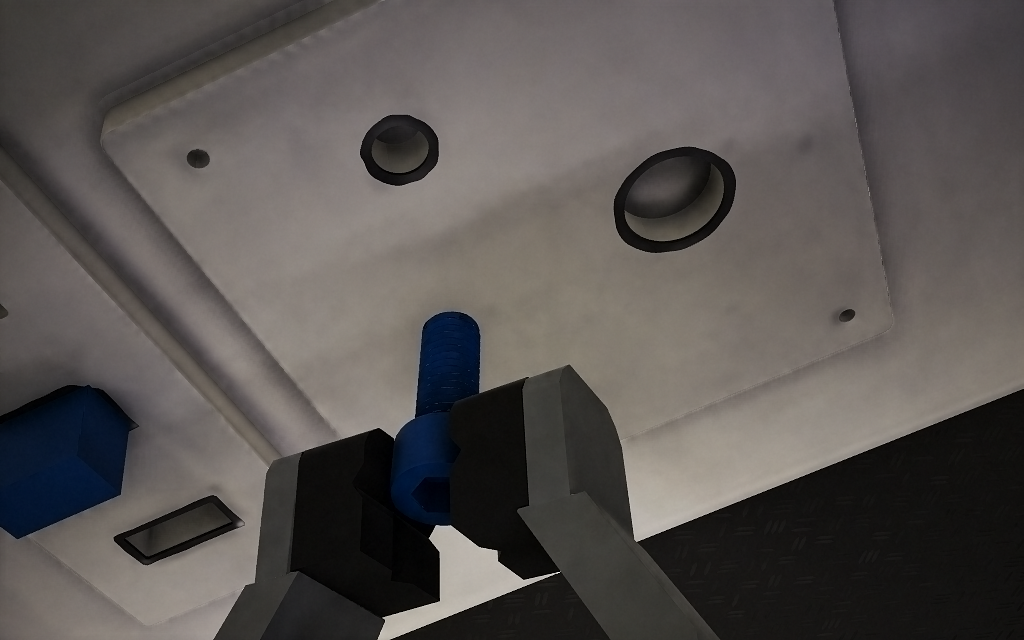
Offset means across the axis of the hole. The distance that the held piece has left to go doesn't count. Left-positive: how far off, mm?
-2.0 mm
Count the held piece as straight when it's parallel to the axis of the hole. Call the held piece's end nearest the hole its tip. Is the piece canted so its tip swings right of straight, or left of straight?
Right
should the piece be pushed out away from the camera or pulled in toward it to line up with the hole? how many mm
pulled in toward the camera, 8.6 mm
